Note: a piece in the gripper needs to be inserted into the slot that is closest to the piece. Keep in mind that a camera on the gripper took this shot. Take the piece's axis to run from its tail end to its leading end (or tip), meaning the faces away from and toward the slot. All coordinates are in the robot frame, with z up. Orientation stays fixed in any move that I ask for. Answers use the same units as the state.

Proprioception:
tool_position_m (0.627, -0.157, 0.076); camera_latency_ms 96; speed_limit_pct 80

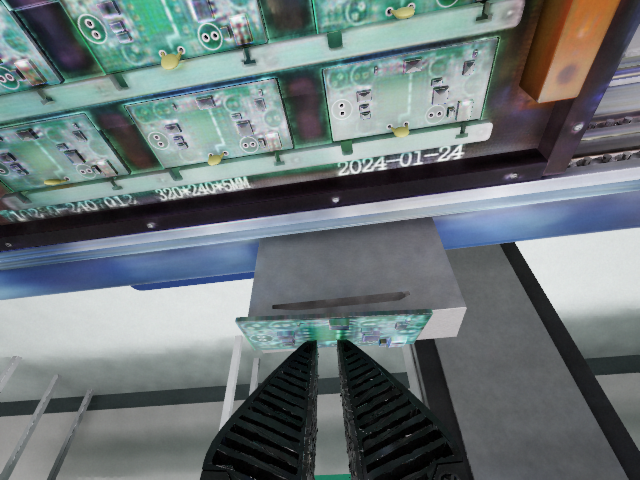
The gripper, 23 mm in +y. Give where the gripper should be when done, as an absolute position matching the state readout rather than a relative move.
(0.627, -0.134, 0.076)
